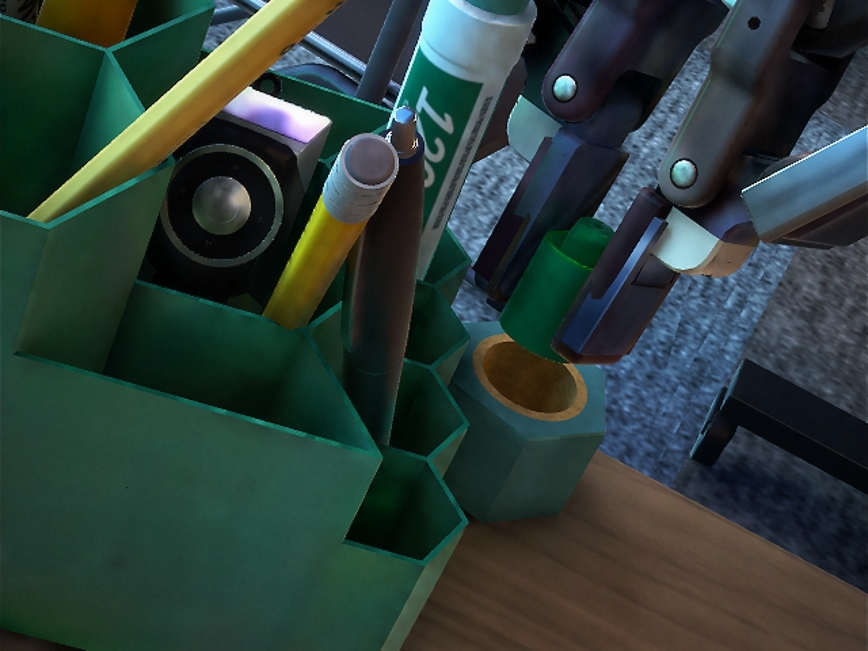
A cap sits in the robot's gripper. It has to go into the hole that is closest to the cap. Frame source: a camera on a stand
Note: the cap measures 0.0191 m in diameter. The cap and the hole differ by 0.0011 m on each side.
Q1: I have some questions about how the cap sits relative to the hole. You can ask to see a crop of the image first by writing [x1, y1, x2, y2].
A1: [340, 180, 630, 470]
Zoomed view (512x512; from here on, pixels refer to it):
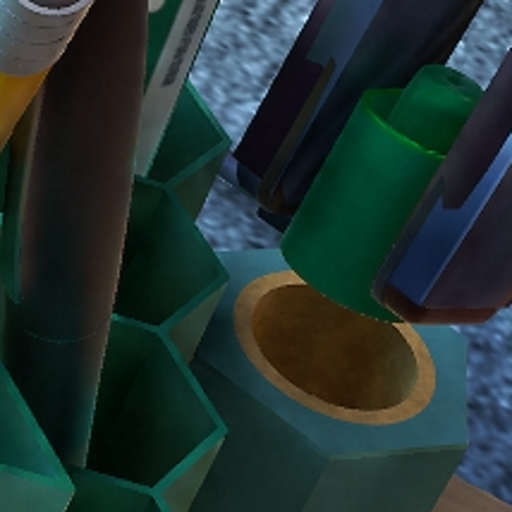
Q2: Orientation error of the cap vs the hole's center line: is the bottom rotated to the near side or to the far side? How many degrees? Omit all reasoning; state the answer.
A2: Near side, 13°
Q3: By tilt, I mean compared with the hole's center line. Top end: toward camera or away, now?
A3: away
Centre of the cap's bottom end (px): [354, 277]
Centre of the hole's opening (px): [335, 346]
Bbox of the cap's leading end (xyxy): [279, 231, 429, 325]
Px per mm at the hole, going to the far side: 5.0
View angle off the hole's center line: 54°
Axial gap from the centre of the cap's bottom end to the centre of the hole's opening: 11.4 mm
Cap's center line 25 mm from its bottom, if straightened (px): [439, 114]
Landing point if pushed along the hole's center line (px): [317, 348]
